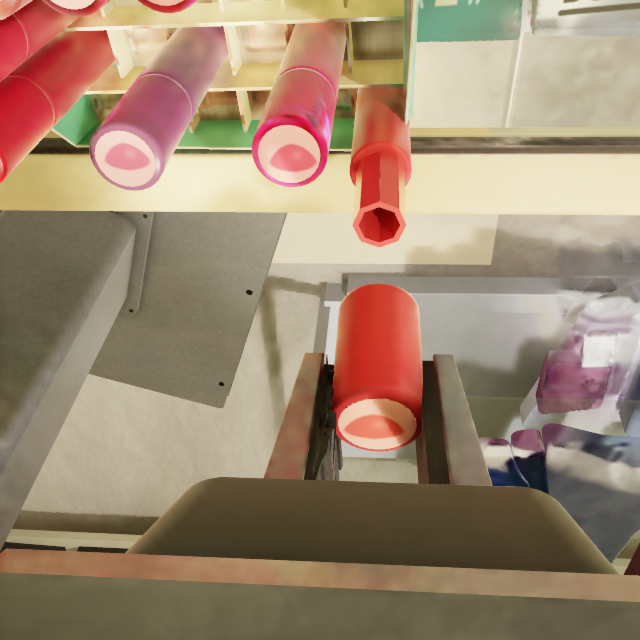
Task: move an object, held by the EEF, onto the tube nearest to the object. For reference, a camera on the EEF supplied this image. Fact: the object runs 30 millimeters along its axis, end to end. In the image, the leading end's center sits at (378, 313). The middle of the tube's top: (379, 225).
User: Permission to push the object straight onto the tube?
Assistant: Not yet. Move the object 3.5 mm nearer to the camera. Then guide it straight on.
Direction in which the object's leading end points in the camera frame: [0.08, -0.66, 0.75]
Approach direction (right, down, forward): [0.08, -0.65, 0.75]
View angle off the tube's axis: 32 deg
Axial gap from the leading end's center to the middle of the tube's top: 28.9 mm
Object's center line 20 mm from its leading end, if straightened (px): (377, 381)
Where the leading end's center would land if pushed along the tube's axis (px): (380, 237)
